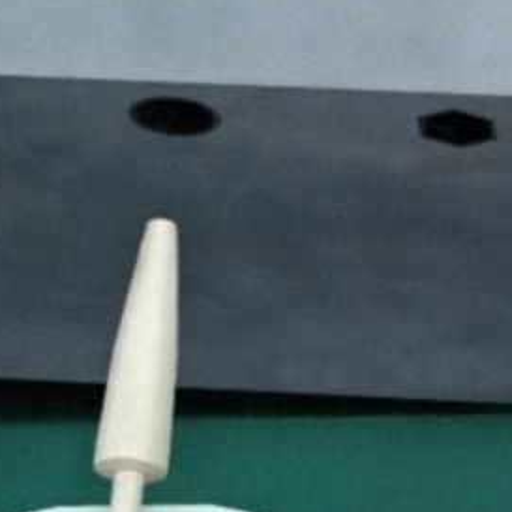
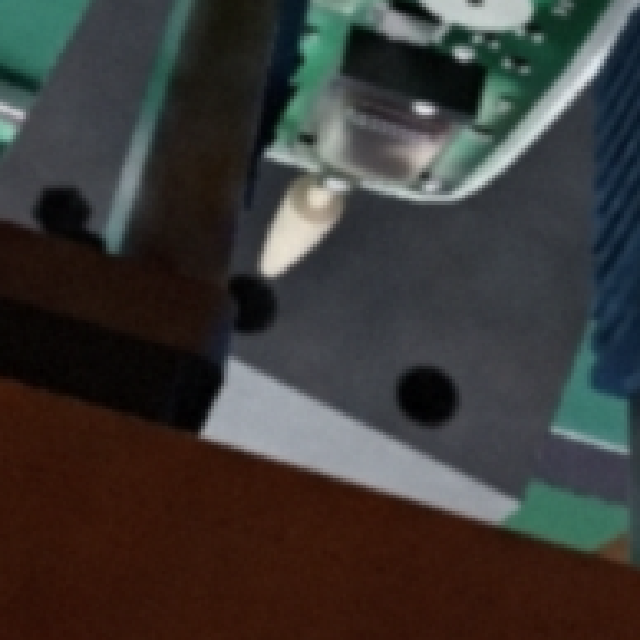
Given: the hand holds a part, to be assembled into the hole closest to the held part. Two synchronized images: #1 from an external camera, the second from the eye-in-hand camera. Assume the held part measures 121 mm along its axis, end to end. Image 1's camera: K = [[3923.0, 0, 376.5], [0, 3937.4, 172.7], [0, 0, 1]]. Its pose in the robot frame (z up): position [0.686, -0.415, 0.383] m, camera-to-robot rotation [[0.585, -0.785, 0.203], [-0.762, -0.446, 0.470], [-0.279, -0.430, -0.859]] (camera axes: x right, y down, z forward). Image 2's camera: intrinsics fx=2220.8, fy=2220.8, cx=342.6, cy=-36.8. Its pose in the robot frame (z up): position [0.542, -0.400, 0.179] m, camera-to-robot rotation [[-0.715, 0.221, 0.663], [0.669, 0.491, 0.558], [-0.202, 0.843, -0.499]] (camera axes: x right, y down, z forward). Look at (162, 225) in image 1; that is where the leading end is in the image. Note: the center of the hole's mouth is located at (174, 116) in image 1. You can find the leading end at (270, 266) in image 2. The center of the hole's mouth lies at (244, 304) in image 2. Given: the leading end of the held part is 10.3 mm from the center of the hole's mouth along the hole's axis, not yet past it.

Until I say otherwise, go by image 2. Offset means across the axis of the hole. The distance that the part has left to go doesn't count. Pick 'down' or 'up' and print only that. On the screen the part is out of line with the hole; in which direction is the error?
up
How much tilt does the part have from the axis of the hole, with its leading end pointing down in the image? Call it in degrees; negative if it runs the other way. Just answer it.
-0.2
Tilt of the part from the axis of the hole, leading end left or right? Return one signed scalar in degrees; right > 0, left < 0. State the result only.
-0.2
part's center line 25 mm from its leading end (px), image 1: (129, 475)
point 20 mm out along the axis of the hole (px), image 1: (150, 312)
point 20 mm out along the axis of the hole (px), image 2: (279, 253)
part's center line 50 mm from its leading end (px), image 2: (374, 114)
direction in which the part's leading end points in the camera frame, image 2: [-0.25, 0.45, 0.86]
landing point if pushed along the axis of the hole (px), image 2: (252, 293)
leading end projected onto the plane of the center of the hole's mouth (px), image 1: (174, 125)
